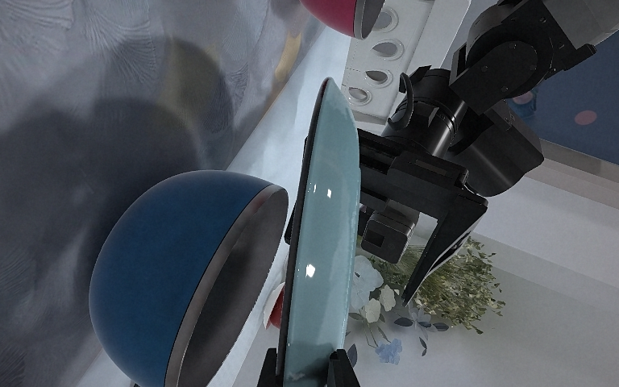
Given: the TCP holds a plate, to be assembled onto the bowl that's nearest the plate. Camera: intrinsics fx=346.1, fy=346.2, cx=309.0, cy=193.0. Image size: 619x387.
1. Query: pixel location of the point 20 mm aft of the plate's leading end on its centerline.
(347, 258)
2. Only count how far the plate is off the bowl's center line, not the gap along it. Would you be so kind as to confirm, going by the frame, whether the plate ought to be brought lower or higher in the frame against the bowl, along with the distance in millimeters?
Lower, 32 mm
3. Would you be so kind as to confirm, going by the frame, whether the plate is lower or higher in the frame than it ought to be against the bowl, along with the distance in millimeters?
Higher, 32 mm
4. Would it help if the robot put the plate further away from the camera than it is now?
Yes
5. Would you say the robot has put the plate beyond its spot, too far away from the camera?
No
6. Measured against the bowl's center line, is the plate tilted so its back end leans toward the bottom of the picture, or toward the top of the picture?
Up
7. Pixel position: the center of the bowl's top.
(243, 289)
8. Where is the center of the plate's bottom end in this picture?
(309, 253)
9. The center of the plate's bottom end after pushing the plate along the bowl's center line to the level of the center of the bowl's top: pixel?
(264, 234)
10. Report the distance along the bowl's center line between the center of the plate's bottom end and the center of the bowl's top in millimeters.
27 mm
